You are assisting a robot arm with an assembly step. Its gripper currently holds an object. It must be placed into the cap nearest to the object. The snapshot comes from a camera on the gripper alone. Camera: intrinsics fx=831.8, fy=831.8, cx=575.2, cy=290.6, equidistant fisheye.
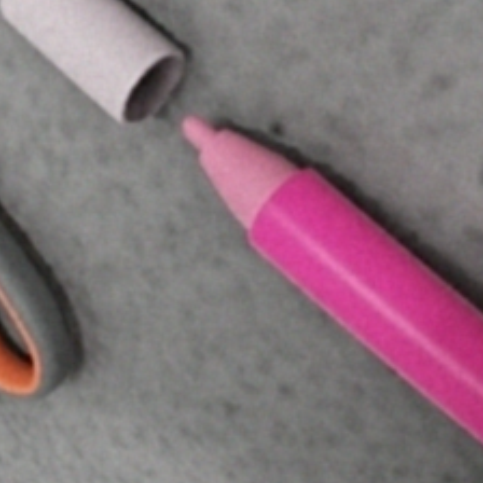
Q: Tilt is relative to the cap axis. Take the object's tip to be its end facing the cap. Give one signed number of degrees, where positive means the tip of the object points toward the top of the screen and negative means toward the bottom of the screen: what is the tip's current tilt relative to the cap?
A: 1.8
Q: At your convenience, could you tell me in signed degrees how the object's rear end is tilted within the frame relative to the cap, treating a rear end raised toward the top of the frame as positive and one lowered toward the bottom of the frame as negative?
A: -1.8°
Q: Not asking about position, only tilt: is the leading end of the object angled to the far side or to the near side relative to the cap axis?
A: Far side
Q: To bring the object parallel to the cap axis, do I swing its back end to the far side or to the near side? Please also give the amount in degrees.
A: 4.4° to the far side
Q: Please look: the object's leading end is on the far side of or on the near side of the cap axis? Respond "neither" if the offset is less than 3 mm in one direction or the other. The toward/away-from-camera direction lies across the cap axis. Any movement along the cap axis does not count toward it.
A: neither
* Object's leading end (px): [187, 121]
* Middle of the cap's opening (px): [152, 89]
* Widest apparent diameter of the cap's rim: 83 px
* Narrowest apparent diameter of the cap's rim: 32 px
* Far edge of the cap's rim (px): [164, 99]
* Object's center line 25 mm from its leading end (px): [291, 214]
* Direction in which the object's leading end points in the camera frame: [-0.77, -0.64, -0.05]
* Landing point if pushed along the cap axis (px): [148, 88]
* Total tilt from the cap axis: 4.8°
